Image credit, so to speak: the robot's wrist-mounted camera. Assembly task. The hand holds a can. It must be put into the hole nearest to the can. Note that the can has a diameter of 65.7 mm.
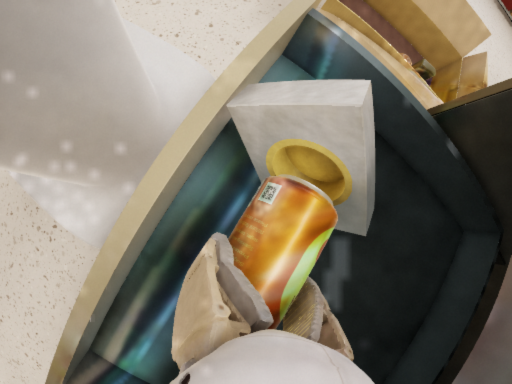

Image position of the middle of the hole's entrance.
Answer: (307, 176)
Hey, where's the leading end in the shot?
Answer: (305, 191)
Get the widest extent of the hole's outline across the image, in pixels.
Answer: 78 px
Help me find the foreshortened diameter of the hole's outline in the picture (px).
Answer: 49 px
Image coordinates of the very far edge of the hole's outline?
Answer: (297, 195)
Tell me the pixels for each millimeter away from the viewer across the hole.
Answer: 0.7
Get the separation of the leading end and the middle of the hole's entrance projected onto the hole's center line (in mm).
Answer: 20.0 mm
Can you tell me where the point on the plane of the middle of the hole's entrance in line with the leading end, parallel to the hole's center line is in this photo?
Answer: (314, 173)
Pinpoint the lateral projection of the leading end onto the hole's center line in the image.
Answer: (298, 193)
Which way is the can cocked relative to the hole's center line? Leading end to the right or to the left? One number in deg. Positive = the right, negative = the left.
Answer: 1.1
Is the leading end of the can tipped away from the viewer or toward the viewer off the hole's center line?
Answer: Toward
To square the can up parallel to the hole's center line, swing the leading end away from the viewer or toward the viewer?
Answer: Away
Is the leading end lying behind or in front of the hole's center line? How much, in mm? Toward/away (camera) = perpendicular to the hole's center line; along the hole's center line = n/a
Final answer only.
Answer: In front, 7.3 mm
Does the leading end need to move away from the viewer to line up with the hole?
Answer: Yes
